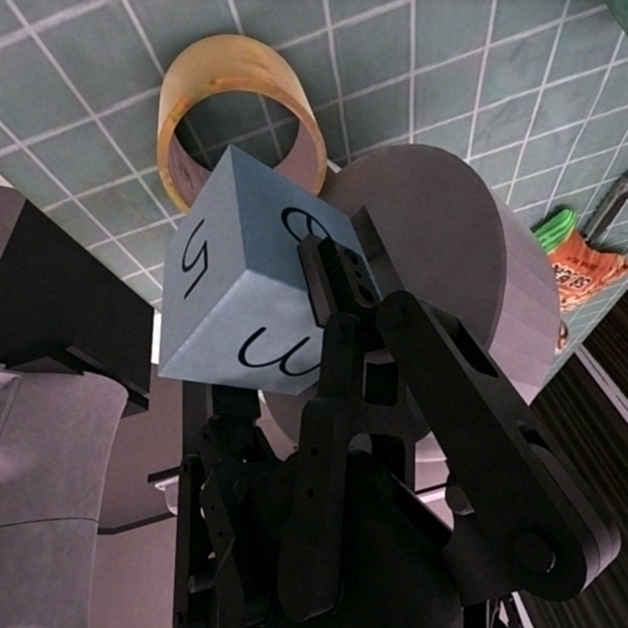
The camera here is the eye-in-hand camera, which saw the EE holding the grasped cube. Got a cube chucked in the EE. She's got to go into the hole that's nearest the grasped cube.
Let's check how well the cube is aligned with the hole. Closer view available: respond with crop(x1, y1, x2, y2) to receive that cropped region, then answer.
crop(90, 80, 470, 460)
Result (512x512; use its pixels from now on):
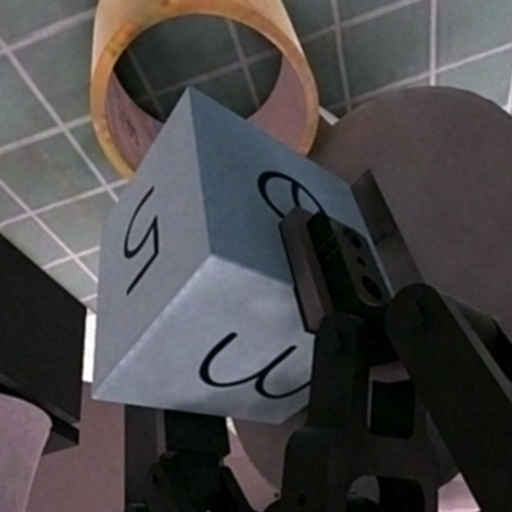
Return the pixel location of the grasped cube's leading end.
(314, 302)
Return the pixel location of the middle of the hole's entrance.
(335, 289)
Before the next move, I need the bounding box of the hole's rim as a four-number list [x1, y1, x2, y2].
[268, 167, 441, 415]
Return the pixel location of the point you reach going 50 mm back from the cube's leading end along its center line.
(197, 259)
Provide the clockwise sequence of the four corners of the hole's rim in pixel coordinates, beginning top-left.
(369, 167), (441, 316), (301, 415), (268, 272)
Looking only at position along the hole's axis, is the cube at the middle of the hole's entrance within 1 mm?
no
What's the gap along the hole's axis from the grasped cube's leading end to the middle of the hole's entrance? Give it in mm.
5.4 mm
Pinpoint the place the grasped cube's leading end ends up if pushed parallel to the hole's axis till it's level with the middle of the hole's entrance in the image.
(324, 305)
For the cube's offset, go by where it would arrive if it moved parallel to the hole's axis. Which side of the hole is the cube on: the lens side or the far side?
the far side
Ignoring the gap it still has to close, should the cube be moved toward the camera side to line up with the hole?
Yes
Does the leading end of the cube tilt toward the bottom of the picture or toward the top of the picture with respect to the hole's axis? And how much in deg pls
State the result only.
down, 1 degree
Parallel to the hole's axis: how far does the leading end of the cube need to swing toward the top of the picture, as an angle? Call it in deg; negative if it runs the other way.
1
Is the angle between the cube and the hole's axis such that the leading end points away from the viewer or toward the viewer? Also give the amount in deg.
0 degrees
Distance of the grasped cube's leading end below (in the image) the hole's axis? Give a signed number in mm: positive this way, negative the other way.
7.3
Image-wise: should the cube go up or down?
Up
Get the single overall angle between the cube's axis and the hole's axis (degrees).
1 degree
